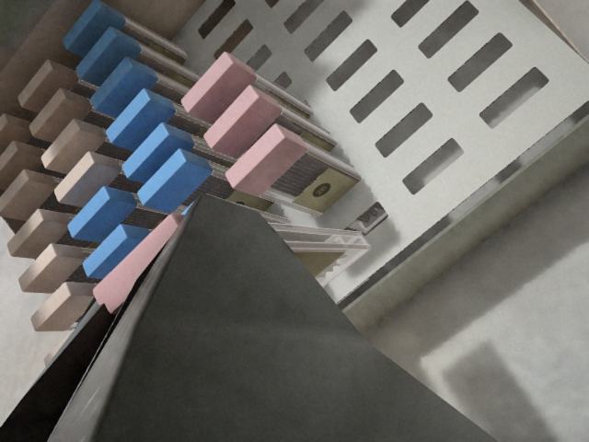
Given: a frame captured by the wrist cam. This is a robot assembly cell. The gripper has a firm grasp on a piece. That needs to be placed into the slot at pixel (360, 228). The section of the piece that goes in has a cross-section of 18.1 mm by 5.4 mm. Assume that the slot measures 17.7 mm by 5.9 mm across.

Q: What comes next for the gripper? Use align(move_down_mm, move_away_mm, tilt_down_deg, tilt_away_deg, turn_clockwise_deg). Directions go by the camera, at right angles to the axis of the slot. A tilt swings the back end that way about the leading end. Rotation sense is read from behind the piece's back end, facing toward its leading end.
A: align(-9.9, 6.4, -5, 7, -1)
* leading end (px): (340, 261)
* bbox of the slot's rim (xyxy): [333, 201, 387, 253]
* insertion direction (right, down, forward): [0.53, 0.16, 0.83]
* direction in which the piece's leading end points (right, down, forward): [0.45, 0.05, 0.89]
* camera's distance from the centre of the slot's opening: 16.6 cm
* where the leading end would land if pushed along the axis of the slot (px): (370, 268)
